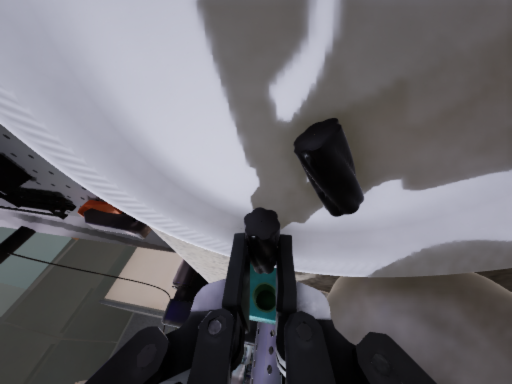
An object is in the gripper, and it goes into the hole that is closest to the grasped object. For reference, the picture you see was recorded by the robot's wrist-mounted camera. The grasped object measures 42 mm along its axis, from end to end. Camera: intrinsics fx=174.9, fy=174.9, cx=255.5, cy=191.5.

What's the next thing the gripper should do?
Shift the object 0.9 mm to the left and 9.6 mm toward the bottom of the picture. Then guide it straight in.
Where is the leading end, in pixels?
[263, 261]
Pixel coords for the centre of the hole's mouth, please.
[265, 296]
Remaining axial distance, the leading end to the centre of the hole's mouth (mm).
Hard to tell when looking along the axis: probably 33 to 49 mm. A look from the side would settle it.
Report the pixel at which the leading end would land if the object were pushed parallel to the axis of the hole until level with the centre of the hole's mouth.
[266, 282]
